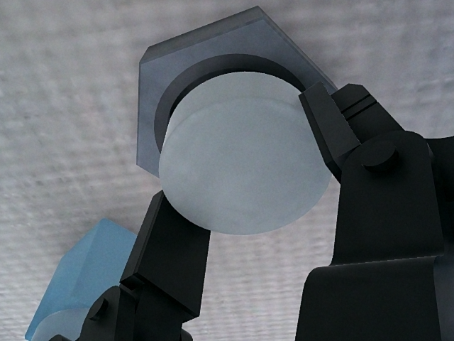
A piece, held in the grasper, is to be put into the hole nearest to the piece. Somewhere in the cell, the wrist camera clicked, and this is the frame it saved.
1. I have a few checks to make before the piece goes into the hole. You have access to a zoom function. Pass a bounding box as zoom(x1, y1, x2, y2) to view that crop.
zoom(130, 0, 400, 270)
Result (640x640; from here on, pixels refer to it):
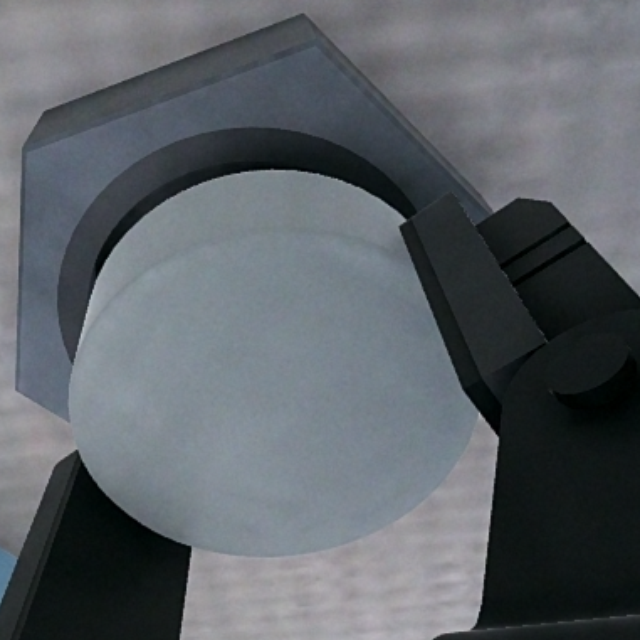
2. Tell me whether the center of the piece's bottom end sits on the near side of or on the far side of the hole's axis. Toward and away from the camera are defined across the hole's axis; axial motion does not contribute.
Near side
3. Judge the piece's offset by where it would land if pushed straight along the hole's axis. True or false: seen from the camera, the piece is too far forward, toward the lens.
True
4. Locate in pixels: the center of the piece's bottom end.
[266, 342]
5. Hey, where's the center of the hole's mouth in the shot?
[248, 320]
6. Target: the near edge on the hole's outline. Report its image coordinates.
[232, 162]
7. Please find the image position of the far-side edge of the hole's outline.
[261, 442]
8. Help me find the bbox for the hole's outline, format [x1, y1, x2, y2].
[87, 162, 410, 442]
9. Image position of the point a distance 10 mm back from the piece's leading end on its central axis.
[271, 385]
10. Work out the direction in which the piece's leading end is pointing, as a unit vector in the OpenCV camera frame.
[-0.02, -0.62, 0.79]
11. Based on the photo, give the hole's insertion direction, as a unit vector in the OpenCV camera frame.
[-0.02, -0.61, 0.80]
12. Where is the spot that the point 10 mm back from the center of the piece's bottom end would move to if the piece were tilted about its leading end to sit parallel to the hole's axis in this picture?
[271, 384]
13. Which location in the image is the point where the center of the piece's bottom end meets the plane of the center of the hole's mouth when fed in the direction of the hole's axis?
[260, 281]
